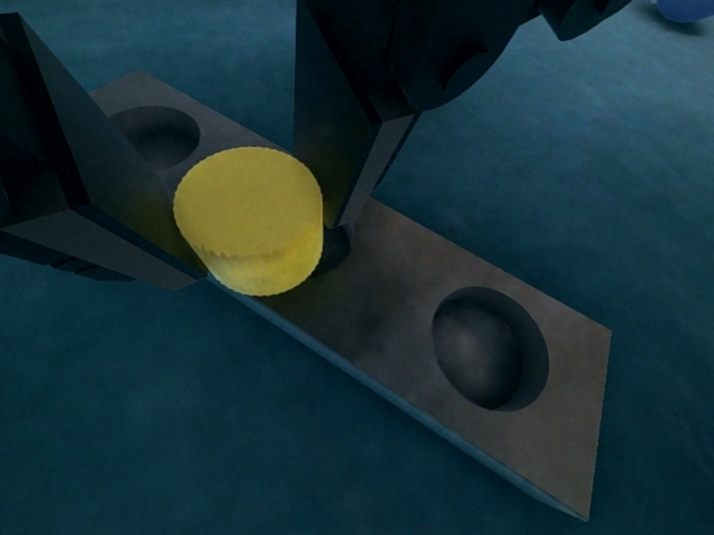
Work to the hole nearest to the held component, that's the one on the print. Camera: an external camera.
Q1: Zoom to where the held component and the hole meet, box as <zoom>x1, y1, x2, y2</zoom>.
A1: <zoom>110, 70, 440, 400</zoom>
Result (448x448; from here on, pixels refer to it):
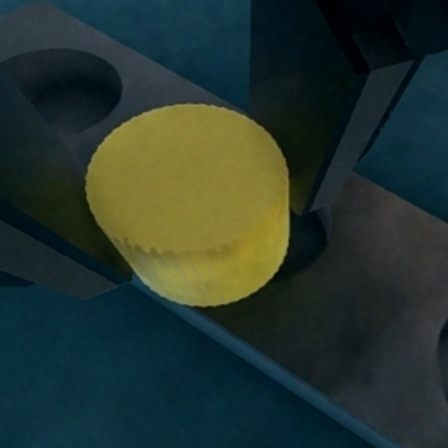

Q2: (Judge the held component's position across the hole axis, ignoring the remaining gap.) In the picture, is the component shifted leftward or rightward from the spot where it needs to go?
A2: It's shifted leftward.

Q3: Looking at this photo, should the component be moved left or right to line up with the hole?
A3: It should be moved right.

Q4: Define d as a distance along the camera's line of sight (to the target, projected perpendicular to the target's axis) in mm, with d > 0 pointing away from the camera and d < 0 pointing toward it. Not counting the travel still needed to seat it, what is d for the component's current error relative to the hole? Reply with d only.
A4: -3.9

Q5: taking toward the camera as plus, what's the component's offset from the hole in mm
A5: +3.9 mm

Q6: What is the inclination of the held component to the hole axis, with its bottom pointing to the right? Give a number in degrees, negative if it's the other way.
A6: 0.1

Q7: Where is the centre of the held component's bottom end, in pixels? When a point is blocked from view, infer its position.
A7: (212, 235)

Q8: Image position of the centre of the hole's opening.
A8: (258, 215)

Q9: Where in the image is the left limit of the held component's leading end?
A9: (129, 250)

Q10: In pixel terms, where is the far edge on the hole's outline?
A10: (244, 159)

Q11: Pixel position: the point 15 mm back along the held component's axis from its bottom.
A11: (196, 187)

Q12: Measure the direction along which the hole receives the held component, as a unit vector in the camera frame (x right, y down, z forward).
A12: [-0.12, 0.45, 0.89]

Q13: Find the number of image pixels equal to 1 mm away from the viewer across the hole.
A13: 4.0

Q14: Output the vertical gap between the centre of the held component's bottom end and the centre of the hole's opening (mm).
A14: 1.4 mm

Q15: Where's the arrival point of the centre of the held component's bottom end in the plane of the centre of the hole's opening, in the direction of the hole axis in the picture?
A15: (213, 239)
